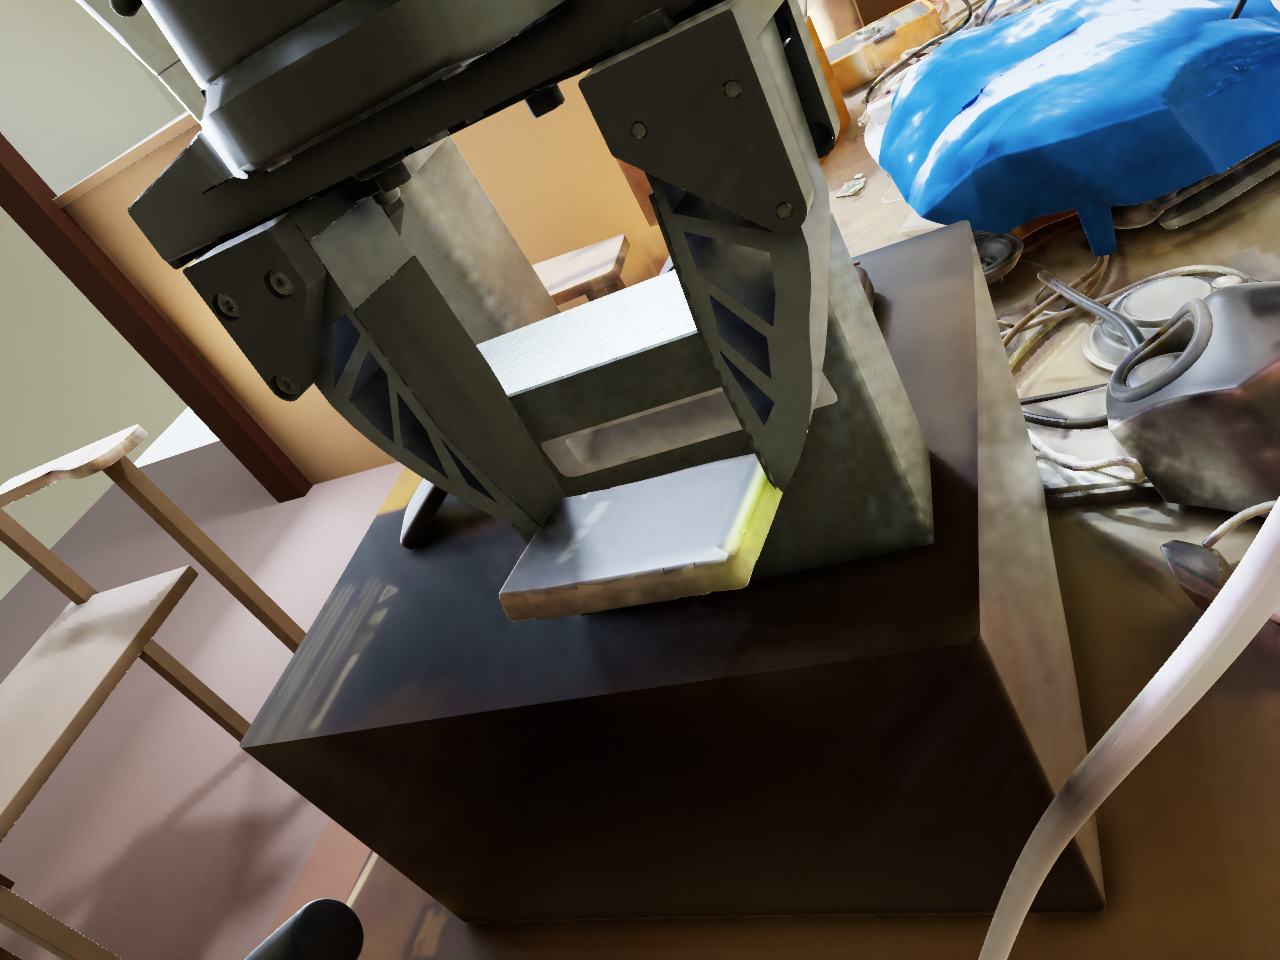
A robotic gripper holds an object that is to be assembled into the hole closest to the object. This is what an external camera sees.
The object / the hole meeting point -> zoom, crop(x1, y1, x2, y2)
crop(450, 270, 930, 750)
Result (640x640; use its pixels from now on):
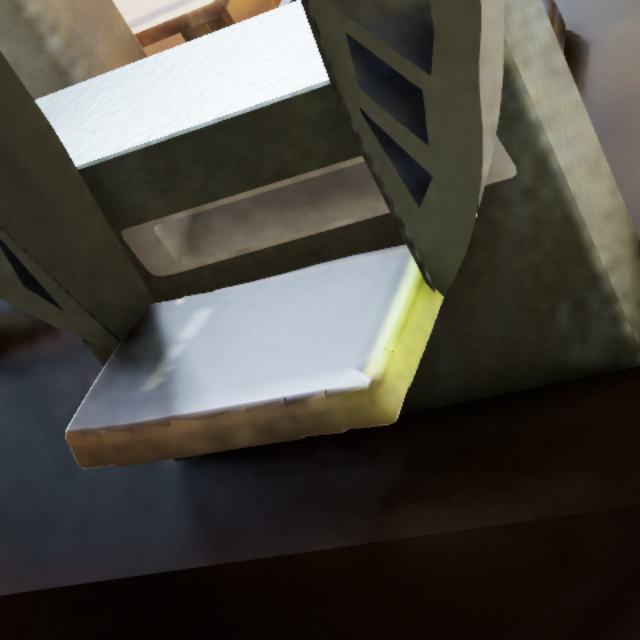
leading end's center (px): (286, 285)
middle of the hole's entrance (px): (307, 205)
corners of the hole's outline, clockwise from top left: (151, 226), (455, 133), (478, 181), (178, 267)
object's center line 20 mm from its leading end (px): (256, 357)
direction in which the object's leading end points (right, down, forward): [0.26, -0.56, 0.79]
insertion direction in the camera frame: [0.20, -0.65, 0.73]
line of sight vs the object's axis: 38°
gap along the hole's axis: 22.0 mm
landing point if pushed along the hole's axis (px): (308, 205)
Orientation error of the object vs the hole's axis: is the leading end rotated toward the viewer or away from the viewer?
away
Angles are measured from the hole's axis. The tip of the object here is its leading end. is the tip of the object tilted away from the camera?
yes
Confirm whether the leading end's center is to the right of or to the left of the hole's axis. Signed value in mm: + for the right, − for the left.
0.2
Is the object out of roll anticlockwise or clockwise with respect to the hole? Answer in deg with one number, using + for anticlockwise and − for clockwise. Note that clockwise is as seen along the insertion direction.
-1
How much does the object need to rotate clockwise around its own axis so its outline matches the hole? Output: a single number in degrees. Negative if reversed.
-1
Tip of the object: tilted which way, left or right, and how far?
5° to the right
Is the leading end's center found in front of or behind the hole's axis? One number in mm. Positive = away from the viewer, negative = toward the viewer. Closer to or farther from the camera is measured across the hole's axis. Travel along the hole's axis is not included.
0.1
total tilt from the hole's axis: 7°
